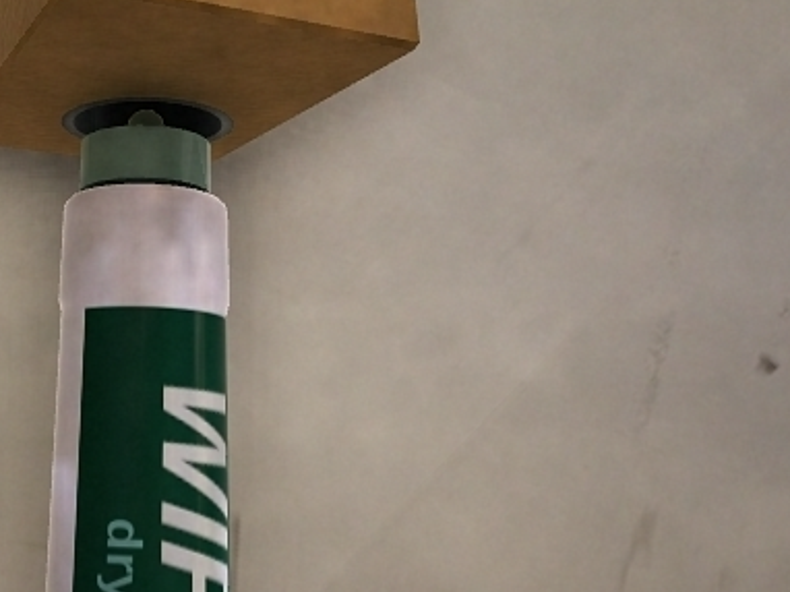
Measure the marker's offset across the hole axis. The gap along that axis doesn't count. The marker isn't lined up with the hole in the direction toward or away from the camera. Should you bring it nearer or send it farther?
Farther
